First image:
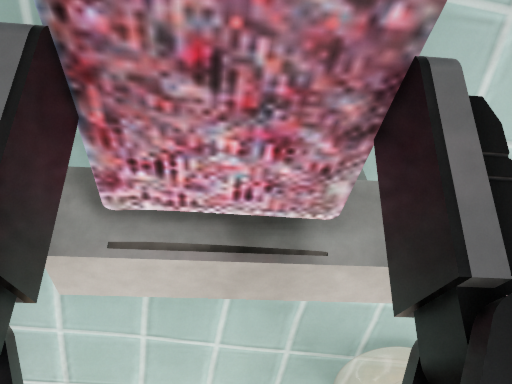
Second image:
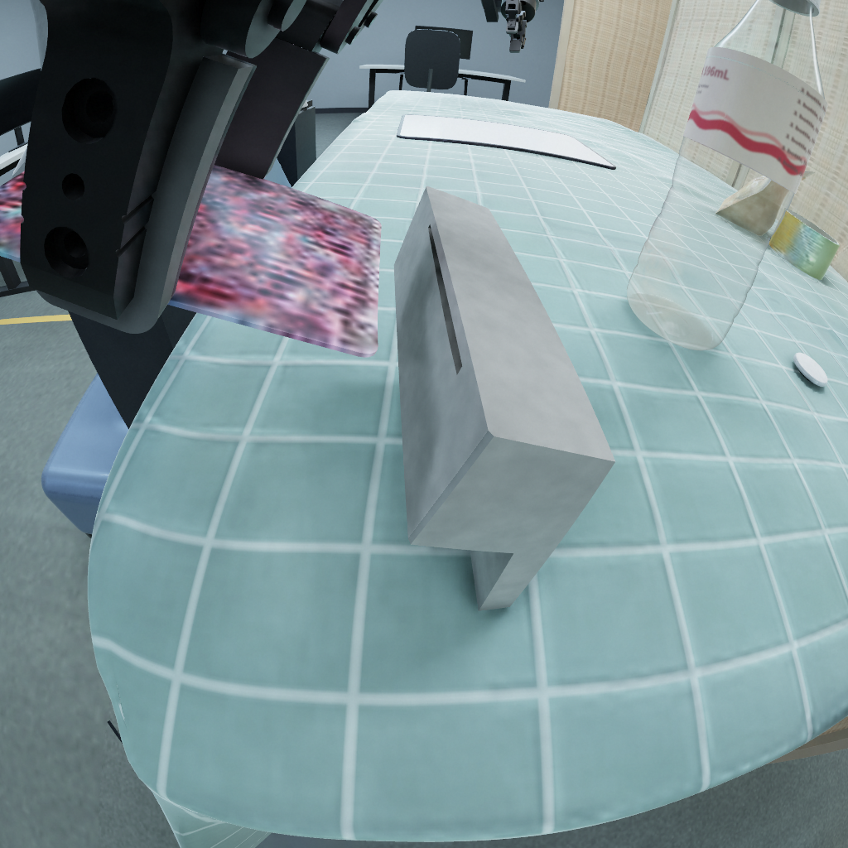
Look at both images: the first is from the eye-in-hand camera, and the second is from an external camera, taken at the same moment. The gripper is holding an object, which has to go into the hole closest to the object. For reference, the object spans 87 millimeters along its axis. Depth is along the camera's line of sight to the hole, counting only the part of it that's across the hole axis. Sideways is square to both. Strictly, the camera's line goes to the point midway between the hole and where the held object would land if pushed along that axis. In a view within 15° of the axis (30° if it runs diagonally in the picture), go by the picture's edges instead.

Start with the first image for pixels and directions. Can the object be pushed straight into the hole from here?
Not yet. Tilt the object's back end 5.5° away from the camera, pivoting on its leading end. Shift the object 3 mm towards the camera. Then guide it straight in.
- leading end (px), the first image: [223, 212]
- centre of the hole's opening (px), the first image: [219, 248]
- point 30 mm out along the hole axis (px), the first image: [223, 174]
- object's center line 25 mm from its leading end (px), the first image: [227, 150]
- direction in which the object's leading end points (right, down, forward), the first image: [-0.09, 0.54, 0.84]
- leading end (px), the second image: [378, 273]
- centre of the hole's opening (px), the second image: [439, 280]
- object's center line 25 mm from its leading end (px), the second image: [261, 233]
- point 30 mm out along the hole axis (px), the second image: [296, 241]
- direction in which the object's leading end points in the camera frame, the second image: [0.89, 0.26, 0.38]
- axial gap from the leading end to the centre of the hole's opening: 12 mm
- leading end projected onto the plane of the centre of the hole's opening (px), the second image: [434, 289]
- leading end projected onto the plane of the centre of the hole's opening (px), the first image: [221, 239]
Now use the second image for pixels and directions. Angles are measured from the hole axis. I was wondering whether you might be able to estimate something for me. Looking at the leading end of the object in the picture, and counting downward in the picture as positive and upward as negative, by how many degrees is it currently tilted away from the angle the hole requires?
+5.0°
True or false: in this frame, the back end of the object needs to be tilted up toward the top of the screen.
False
